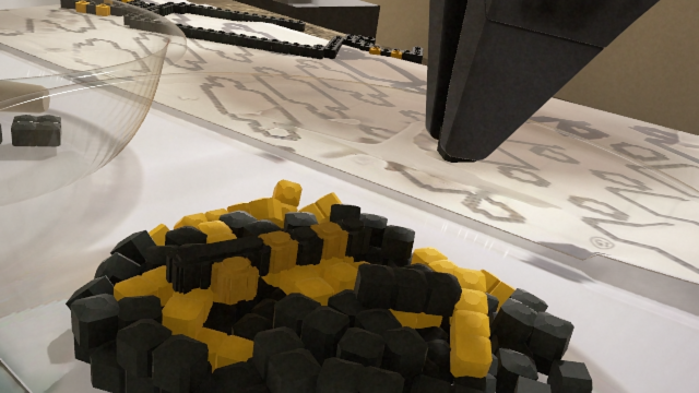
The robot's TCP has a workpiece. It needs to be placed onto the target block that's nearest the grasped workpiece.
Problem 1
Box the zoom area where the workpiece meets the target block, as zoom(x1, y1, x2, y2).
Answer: zoom(310, 60, 560, 310)
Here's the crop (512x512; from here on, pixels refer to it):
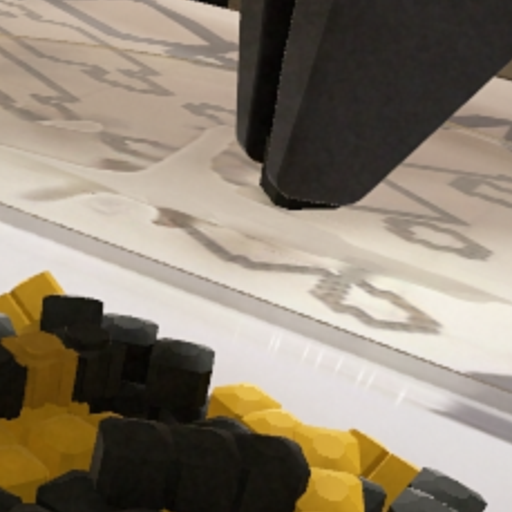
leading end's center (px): (300, 194)
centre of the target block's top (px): (279, 418)
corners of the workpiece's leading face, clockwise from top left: (256, 180), (322, 180), (346, 209), (277, 210)
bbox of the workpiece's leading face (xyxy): [256, 180, 346, 210]
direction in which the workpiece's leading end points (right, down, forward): [-0.08, 0.88, 0.46]
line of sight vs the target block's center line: 62°
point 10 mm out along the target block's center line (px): (295, 348)
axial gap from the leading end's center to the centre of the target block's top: 28 mm
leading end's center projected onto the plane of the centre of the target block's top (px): (255, 401)

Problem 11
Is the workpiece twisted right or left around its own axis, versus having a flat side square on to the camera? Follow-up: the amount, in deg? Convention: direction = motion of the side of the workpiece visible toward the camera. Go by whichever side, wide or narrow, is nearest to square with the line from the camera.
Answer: 23° right

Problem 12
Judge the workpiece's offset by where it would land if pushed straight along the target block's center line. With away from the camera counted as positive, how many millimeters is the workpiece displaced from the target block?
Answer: 3 mm

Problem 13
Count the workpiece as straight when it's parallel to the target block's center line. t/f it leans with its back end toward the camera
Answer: true

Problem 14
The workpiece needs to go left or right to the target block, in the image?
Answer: Right
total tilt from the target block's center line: 5°
